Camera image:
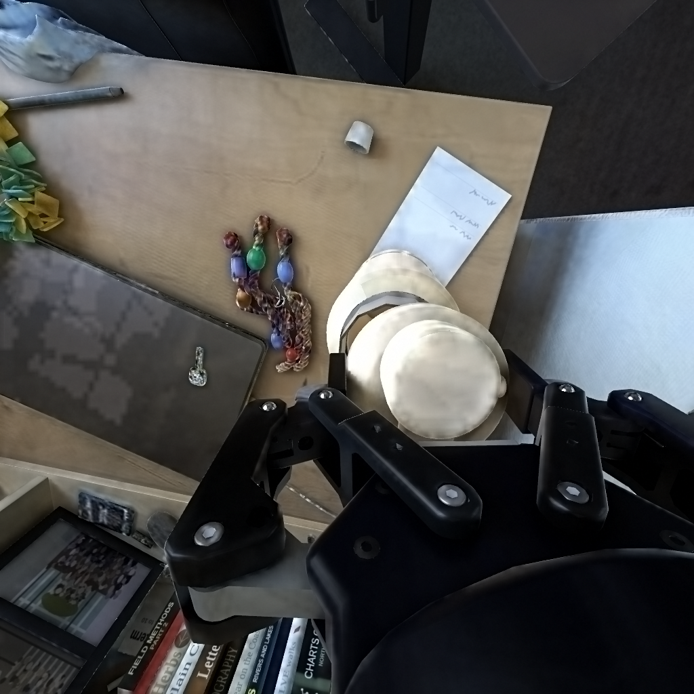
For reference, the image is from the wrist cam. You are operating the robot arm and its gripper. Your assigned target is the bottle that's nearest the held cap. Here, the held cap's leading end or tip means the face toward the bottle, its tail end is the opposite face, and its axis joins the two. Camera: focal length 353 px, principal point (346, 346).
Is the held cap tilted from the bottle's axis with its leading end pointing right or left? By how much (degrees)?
Left, 7 degrees

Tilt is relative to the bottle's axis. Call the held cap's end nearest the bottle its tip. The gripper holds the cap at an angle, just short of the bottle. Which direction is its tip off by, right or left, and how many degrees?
Left, 7 degrees

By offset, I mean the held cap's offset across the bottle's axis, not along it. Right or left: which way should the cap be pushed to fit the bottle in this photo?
It should be pushed to the left.

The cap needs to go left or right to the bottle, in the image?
Left

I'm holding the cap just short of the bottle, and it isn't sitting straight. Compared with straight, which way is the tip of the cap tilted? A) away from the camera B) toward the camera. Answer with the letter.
A
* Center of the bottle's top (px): (393, 359)
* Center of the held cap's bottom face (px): (416, 374)
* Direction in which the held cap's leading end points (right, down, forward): [0.01, -0.22, 0.98]
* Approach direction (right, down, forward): [0.12, -0.31, 0.94]
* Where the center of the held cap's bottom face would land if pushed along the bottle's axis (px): (414, 358)
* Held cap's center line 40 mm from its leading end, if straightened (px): (424, 415)
